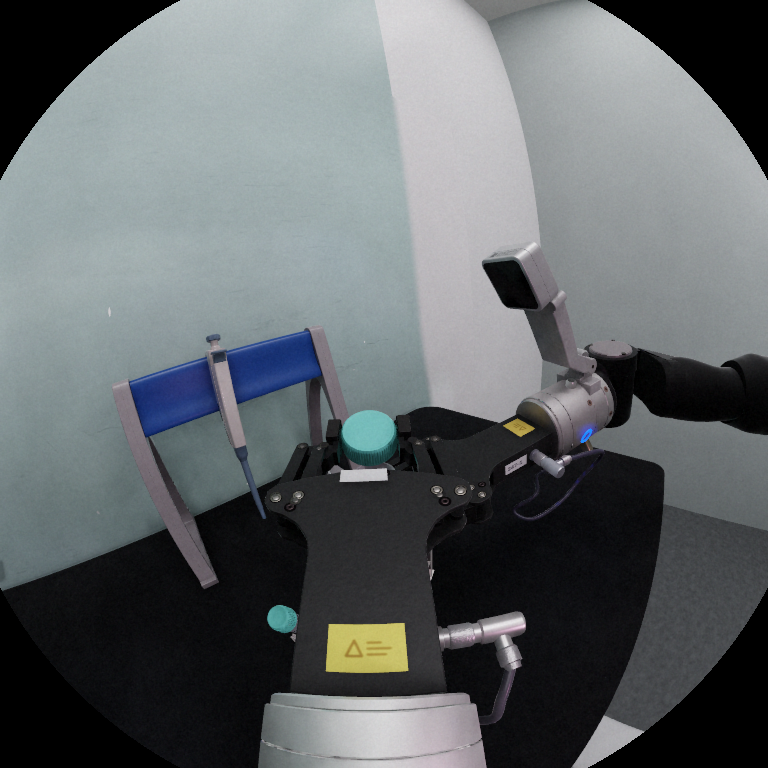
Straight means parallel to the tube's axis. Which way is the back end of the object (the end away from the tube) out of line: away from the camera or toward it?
Toward it
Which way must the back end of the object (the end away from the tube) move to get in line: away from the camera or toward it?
Away from the camera
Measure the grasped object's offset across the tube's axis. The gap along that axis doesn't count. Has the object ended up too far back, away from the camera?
Yes
